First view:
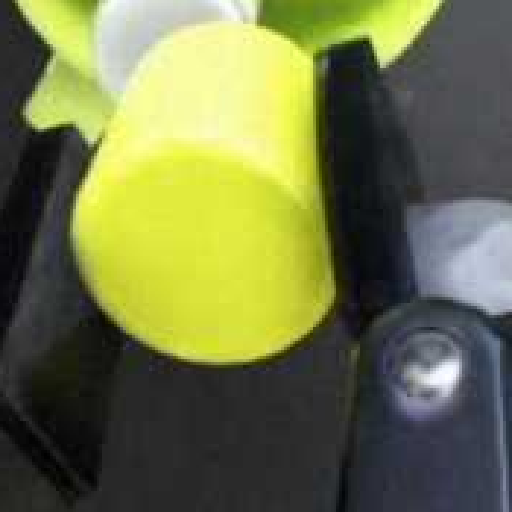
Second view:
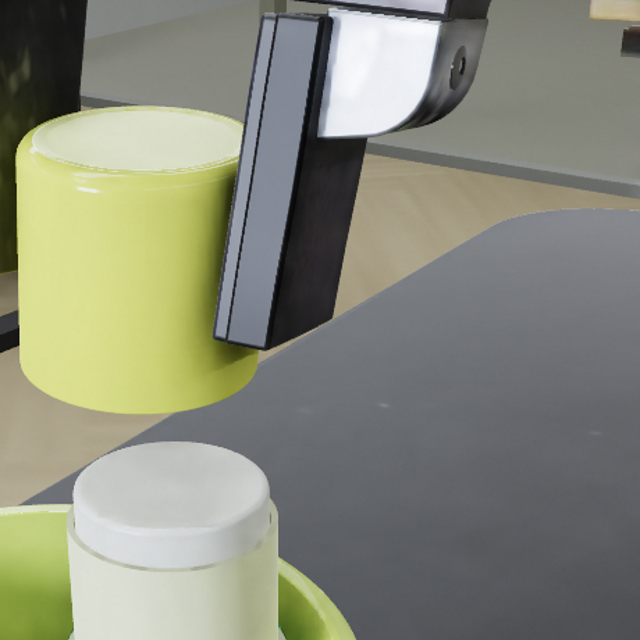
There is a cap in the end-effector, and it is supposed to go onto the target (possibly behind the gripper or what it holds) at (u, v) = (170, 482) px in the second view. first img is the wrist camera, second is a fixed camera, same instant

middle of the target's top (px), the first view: (167, 57)
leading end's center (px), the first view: (229, 121)
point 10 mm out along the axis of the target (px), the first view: (160, 87)
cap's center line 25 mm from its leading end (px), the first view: (206, 232)
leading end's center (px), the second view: (137, 358)
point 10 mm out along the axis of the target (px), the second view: (168, 411)
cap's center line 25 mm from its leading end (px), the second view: (141, 174)
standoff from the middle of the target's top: 13.0 mm
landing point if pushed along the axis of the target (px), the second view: (141, 447)
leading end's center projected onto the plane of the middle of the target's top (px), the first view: (232, 79)
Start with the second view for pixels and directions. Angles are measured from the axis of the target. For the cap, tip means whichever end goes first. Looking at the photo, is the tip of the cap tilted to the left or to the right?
To the left.
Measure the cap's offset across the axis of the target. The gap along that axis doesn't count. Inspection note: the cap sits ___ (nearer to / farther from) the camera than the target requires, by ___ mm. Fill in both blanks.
Farther from, 10.0 mm
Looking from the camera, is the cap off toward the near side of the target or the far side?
Far side
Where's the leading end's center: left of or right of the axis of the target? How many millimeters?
left, 3.6 mm
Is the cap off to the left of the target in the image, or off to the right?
It's off to the left.
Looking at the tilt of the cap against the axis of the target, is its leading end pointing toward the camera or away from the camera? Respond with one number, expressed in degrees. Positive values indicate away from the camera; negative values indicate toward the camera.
4
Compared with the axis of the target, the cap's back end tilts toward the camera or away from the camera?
toward
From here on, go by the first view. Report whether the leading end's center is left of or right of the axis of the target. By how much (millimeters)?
right, 10.4 mm
